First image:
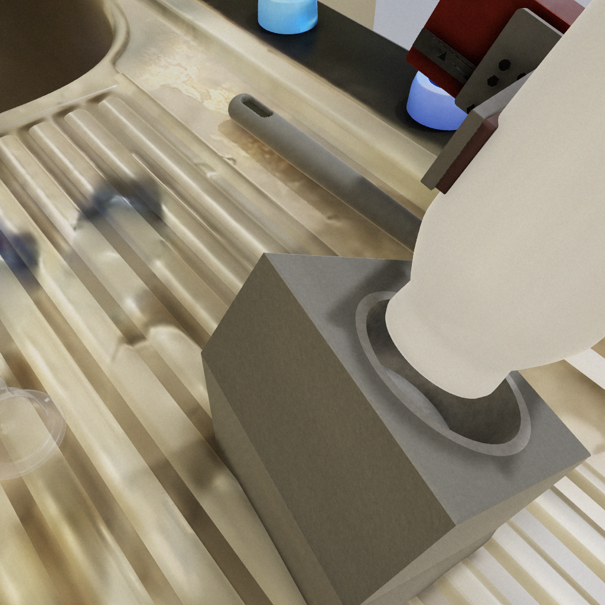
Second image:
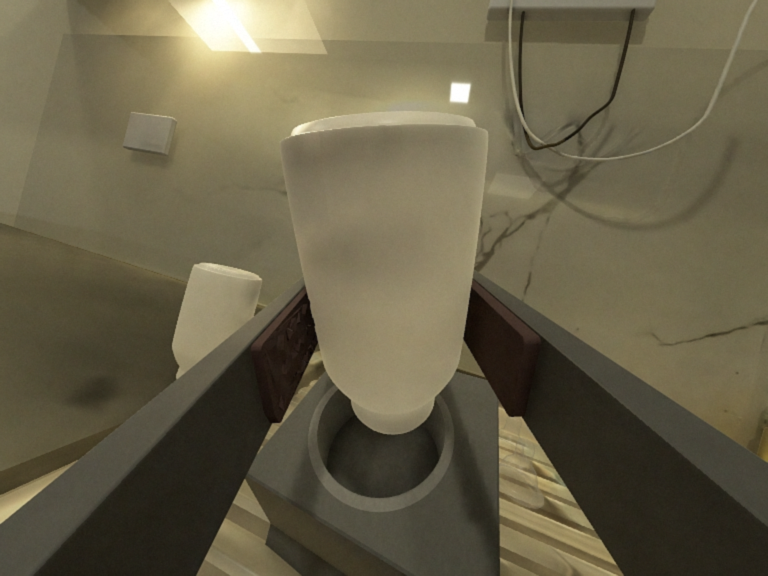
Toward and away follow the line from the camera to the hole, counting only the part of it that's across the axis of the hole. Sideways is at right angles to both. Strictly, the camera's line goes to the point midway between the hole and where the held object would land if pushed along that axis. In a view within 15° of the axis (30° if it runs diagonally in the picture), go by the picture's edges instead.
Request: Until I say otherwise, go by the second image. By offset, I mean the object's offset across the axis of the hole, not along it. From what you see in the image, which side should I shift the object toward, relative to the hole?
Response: The left
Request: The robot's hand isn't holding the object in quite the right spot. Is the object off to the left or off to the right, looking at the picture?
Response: It's off to the right.
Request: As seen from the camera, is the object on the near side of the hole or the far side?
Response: far
